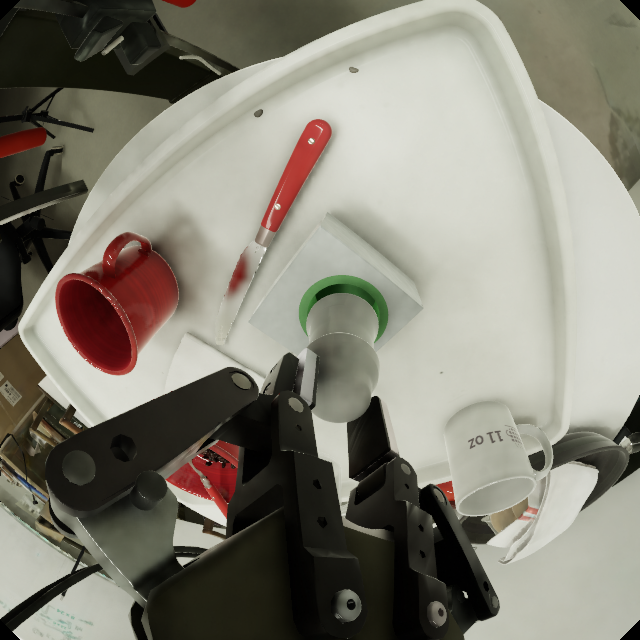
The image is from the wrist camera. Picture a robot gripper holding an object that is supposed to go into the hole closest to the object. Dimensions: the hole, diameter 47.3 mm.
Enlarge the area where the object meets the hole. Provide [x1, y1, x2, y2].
[210, 220, 470, 480]
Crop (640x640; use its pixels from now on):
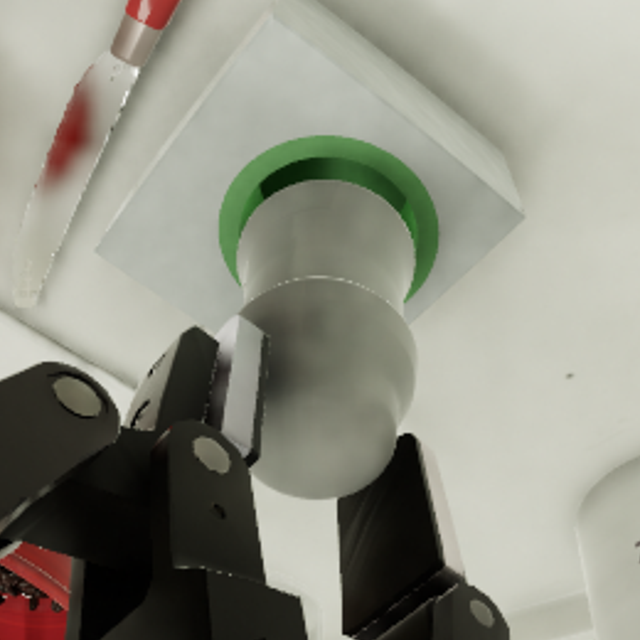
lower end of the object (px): (325, 260)
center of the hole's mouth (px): (327, 238)
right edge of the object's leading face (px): (413, 269)
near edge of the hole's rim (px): (336, 157)
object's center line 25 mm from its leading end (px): (322, 312)
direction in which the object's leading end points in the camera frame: [0.09, -0.44, 0.89]
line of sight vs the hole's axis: 30.4°
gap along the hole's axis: 12.2 mm
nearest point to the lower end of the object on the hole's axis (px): (325, 263)
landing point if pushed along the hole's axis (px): (328, 236)
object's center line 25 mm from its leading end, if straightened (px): (319, 320)
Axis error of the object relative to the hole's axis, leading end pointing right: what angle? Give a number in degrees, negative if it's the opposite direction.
-1.4
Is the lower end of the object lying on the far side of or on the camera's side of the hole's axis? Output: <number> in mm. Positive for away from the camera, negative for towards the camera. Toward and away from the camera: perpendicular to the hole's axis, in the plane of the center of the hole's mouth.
-0.7
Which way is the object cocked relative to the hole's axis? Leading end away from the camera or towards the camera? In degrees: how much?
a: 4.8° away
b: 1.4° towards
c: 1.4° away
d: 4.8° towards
a
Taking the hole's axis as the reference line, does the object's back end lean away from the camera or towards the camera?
towards
